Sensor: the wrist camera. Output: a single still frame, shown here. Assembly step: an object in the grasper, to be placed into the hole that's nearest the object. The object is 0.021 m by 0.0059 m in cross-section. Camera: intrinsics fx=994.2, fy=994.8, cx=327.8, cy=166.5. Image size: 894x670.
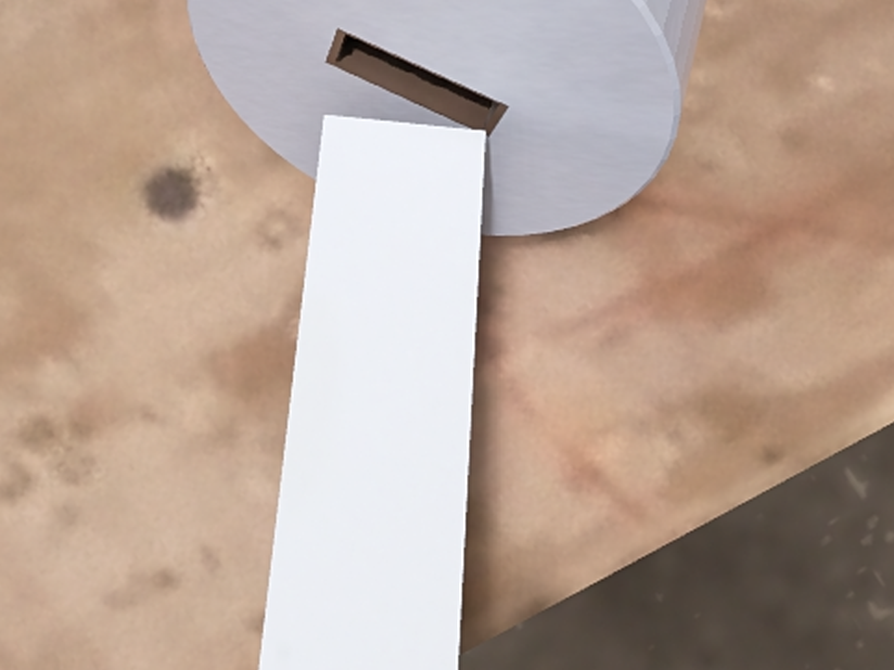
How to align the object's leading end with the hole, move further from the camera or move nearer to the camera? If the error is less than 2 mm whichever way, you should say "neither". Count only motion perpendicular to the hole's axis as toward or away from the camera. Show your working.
Leading end at x=402, y=132, hole at x=414, y=83
Gap along the axis ≈ 4.7 mm
Pushed straight in, it lands at x=413, y=106
Its miss has a component of 21.6 px further from the camera
Scale that way ≈ 4.75 px/mm
Offset = 21.6 / 4.75 = 4.5 mm
=> Nearer

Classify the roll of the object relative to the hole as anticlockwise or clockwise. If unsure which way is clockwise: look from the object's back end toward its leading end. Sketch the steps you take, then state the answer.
Across its leading end, its midline runs from x=324, y=124 to x=481, y=140
Matched to the hole, that would run from x=325, y=118 to x=478, y=145
So it's rolled about 9° anticlockwise
=> Anticlockwise

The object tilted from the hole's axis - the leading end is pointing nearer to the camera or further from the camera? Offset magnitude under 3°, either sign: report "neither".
Nearer

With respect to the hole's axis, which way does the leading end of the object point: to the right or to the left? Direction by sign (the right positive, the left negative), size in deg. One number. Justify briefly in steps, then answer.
Leading end at x=402, y=132
50 mm back along its center line: x=368, y=531
If it were straight, that would be at x=252, y=482
The difference has a component of 132.6 px to the right
At about 9.17 px/mm, that's 132.6 / 9.17 = 14.5 mm
Its back end leans asin(14.5 / 50) = 17° that way, so its leading end points to the left
=> -17
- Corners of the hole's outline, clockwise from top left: x=345, y=33, x=499, y=104, x=481, y=131, x=334, y=64
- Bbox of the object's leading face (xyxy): [323, 114, 485, 148]
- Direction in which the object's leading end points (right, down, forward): [0.11, -0.92, 0.37]
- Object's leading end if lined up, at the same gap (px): x=403, y=109
